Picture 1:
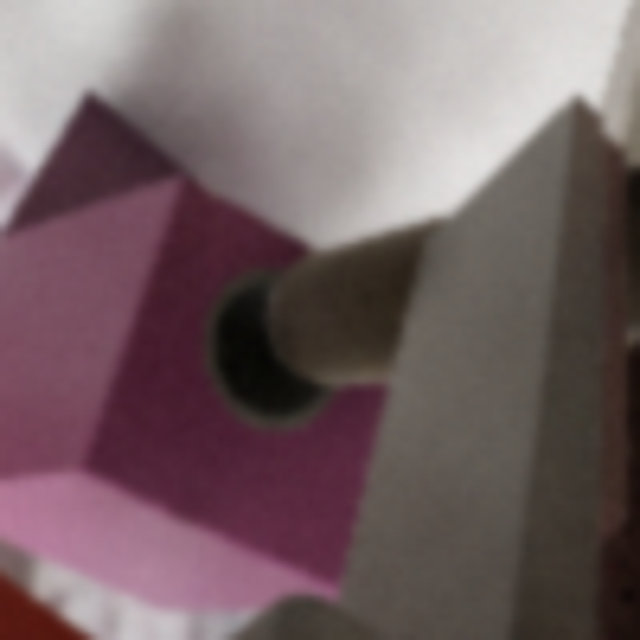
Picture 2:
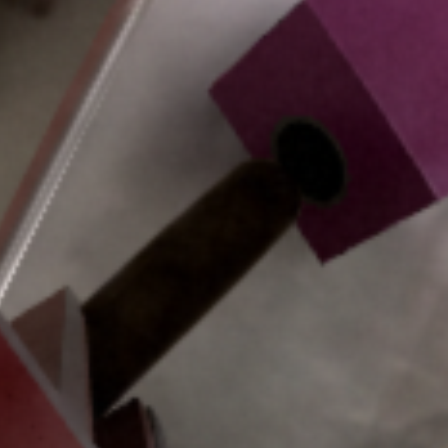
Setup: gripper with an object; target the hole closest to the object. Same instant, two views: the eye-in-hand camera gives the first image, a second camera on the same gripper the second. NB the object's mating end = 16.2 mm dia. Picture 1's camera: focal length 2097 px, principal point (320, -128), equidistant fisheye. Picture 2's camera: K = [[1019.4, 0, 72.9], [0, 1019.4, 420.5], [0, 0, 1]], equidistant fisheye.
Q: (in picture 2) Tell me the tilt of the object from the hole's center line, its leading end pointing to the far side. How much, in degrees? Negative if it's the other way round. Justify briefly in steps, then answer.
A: If it were straight, the object would be seen about 50° from end-on
It's seen about 44° from end-on
Its rear end leans 50 - 44 = 6° to the near side, so its leading end points to the far side
Answer: 6
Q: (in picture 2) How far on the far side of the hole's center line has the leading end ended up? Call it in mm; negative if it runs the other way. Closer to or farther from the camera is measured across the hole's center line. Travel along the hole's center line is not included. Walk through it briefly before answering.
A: Picture 2: leading end at (272, 187), hole at (309, 161)
Picture 1: leading end at (321, 320), hole at (274, 349)
Let g be the gap along the axis, d the offset away from picture 2's camera, and s the offset downward in picture 2
s ≈ 0.7 mm
In picture 2 it looks 8.8 mm out along the axis: 0.74 g + 0.67 d = 8.8
In picture 1 it looks -2.2 mm across the axis (down is positive): -0.8 d - 0.61 s = -2.2
Solving: g = 9.9 mm, d = 2.2 mm
Answer: 2.2
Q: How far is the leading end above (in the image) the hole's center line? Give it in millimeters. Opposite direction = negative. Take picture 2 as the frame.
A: -0.7
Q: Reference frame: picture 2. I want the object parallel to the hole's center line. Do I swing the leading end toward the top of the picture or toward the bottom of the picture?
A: down
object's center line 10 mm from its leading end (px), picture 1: (356, 313)
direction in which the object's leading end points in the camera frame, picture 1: [-0.40, 0.28, 0.87]
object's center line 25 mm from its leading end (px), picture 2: (202, 254)
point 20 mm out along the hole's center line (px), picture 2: (241, 202)
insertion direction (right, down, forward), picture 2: [0.76, -0.52, 0.39]
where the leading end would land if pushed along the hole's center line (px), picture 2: (304, 168)
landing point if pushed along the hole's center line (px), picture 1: (276, 330)
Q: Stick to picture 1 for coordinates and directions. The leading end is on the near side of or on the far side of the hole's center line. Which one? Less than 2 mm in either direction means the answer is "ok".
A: ok
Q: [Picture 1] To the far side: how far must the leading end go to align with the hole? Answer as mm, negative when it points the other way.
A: -0.8
